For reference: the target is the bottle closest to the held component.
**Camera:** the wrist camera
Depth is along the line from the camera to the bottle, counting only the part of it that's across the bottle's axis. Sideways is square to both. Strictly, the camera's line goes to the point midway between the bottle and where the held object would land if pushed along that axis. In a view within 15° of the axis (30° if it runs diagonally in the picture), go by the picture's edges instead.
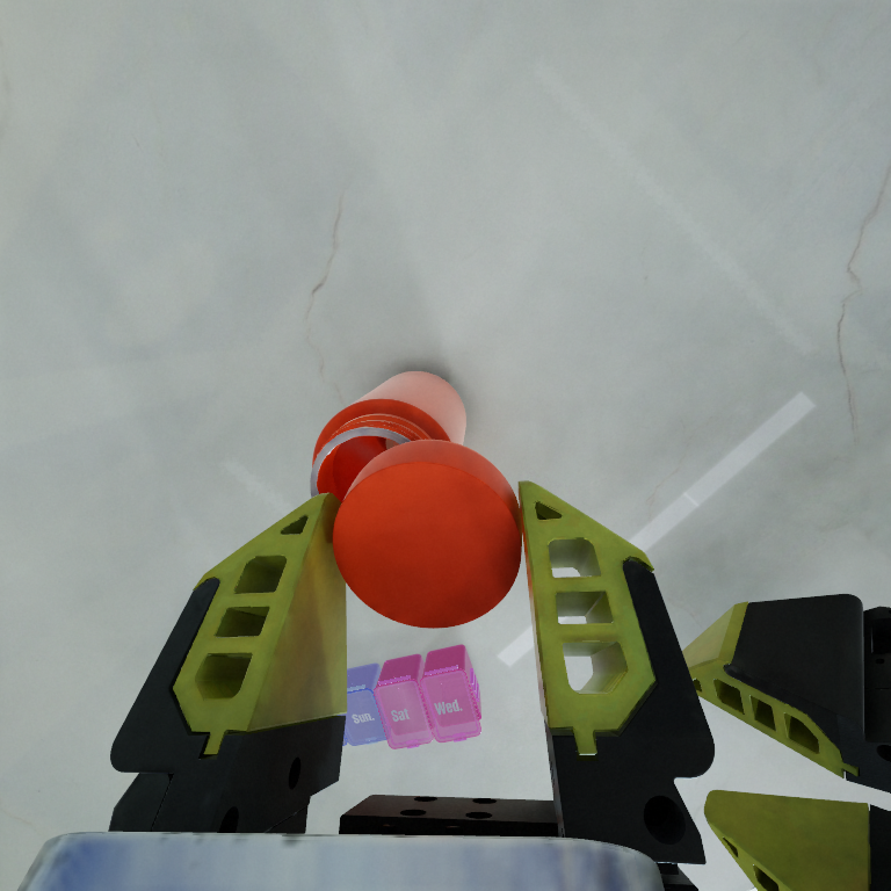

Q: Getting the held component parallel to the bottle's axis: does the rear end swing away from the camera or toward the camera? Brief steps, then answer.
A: Leading end at (433, 518)
10 mm back along its center line: (429, 534)
If it were straight, that would be at (429, 533)
The difference has a component of 2.0 px away from the camera
At about 3.23 px/mm, that's 2.0 / 3.23 = 0.6 mm
Its rear end leans asin(0.6 / 10) = 3° that way, so its leading end points toward the camera
Answer: Toward
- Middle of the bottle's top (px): (372, 491)
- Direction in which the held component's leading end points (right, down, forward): [0.10, -0.33, 0.94]
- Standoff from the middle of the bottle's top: 8.3 mm
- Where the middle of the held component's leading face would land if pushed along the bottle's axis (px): (436, 507)
